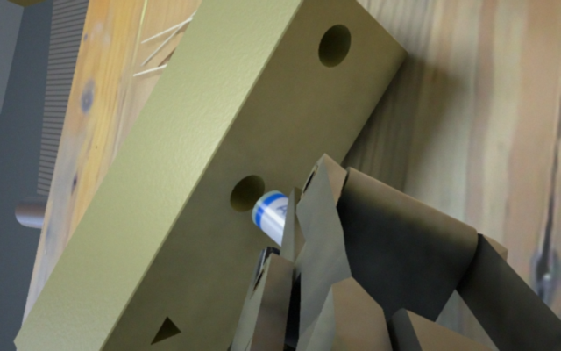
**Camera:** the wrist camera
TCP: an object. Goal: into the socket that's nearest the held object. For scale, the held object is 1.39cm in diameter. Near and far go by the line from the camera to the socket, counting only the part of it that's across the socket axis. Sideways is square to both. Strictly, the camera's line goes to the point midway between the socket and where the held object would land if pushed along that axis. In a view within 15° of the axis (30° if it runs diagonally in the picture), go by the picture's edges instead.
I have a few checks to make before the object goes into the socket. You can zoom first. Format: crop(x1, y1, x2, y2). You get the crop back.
crop(220, 130, 320, 230)
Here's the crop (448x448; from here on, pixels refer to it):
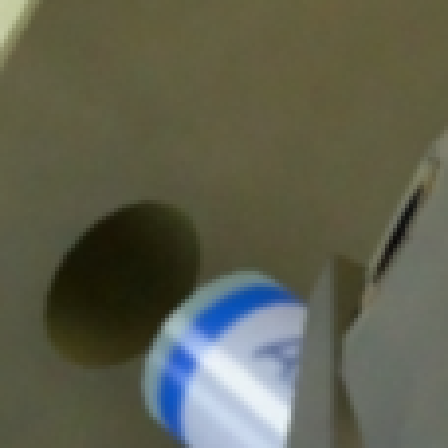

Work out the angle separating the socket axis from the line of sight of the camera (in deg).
47

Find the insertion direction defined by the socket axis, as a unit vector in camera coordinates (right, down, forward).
[-0.60, -0.45, 0.66]

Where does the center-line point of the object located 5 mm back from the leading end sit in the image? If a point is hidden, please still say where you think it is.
(252, 381)

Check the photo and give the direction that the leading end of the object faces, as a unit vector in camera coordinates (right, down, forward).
[-0.61, -0.46, 0.65]

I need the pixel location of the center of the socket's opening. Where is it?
(124, 286)

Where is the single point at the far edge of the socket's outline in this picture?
(172, 326)

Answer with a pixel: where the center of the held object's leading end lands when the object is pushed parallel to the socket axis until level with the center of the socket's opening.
(151, 296)

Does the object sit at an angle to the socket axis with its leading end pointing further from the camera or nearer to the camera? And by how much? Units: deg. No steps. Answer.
1° nearer

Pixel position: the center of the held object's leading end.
(213, 348)

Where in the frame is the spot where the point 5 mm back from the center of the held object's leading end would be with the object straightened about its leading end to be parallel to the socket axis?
(252, 381)

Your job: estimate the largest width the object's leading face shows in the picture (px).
182

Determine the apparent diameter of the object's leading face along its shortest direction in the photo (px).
115

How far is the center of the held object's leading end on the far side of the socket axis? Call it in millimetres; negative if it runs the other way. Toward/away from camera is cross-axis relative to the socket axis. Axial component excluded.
+3
